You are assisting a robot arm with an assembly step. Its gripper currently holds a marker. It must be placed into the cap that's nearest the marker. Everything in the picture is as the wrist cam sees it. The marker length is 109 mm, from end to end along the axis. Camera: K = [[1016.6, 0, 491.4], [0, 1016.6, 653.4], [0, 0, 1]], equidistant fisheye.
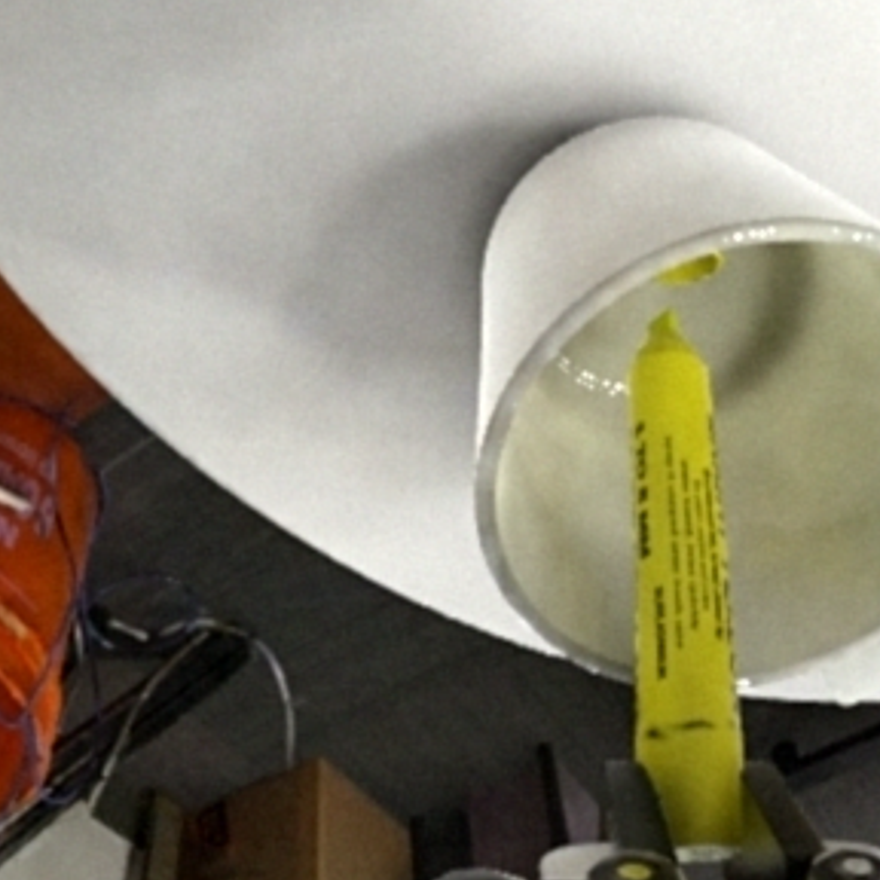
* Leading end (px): (664, 310)
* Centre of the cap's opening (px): (683, 266)
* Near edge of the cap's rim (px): (681, 249)
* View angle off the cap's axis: 64 degrees
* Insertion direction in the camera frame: [-0.11, -0.99, 0.10]
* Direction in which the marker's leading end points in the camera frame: [0.02, -0.95, 0.32]
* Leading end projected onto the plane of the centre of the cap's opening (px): (660, 287)
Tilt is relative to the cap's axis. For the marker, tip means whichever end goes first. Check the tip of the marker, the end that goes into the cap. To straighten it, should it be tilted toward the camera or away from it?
Toward the camera
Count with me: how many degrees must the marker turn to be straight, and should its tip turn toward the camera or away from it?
14 degrees, toward the camera.
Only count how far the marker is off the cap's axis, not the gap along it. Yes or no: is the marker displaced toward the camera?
No
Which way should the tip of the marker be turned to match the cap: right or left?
Left
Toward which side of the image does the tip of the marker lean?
Right
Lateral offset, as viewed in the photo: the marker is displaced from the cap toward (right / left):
Left
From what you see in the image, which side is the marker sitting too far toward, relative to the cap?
The left
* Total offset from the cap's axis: 10.0 mm
